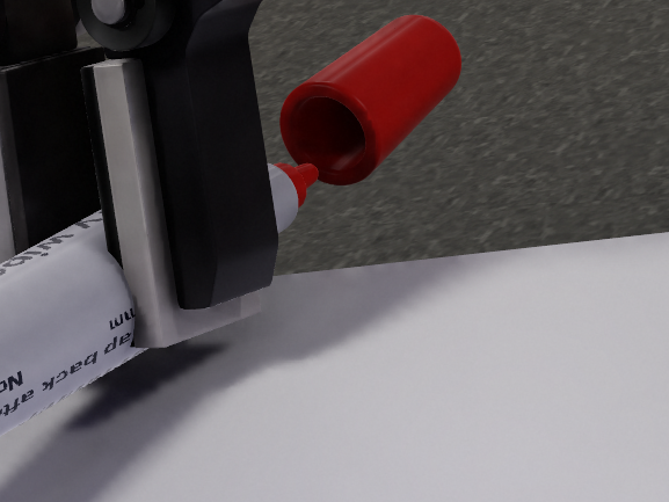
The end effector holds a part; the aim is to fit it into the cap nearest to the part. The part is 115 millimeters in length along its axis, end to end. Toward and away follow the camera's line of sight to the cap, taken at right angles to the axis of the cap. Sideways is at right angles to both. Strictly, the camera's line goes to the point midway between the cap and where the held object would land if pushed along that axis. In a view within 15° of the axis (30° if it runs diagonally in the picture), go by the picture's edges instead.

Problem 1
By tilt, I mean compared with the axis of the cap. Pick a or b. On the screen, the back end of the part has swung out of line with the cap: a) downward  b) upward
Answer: b
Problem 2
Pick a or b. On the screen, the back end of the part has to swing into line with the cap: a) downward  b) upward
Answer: a
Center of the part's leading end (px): (317, 168)
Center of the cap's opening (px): (327, 136)
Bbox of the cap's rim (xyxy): [290, 98, 363, 173]
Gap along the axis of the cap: 5.2 mm
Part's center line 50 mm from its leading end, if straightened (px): (128, 331)
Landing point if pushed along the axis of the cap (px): (335, 152)
